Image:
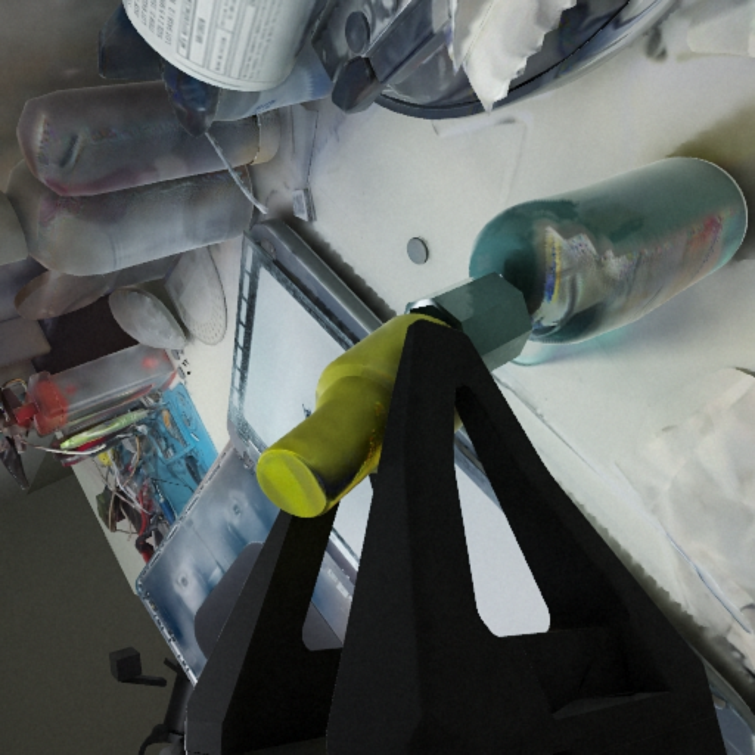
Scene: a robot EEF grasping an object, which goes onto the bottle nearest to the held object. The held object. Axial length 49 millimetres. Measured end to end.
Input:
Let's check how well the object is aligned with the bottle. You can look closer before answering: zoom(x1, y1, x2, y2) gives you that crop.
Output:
zoom(120, 180, 530, 590)
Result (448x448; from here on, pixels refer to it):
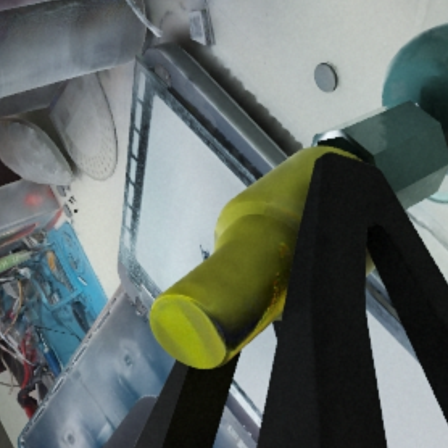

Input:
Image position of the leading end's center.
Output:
(338, 206)

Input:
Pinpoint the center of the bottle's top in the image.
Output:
(343, 181)

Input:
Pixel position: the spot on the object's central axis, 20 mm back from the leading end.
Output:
(285, 251)

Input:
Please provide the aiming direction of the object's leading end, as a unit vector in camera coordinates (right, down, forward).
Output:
[0.56, -0.44, 0.70]

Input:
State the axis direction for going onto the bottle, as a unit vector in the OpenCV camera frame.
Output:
[0.74, -0.37, 0.56]

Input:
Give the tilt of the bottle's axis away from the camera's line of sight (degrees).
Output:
50.0

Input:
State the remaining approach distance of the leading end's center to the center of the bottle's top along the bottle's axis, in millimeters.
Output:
3.4 mm

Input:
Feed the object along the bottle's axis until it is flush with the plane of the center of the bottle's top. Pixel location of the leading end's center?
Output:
(349, 201)

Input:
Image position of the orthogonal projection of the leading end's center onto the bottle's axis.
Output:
(332, 186)

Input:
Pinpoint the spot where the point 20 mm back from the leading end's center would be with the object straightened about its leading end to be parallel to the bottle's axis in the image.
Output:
(267, 243)

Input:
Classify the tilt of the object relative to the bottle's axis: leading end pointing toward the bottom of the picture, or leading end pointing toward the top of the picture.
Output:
up

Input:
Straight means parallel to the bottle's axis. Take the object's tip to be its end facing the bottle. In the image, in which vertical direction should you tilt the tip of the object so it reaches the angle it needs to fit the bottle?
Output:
Down

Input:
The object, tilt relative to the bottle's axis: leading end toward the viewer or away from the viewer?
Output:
away

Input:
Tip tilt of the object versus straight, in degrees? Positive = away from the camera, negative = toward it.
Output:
+10.8°

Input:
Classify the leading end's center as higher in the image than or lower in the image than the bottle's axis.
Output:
lower

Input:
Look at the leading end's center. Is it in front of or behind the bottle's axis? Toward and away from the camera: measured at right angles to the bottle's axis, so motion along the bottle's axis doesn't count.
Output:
behind
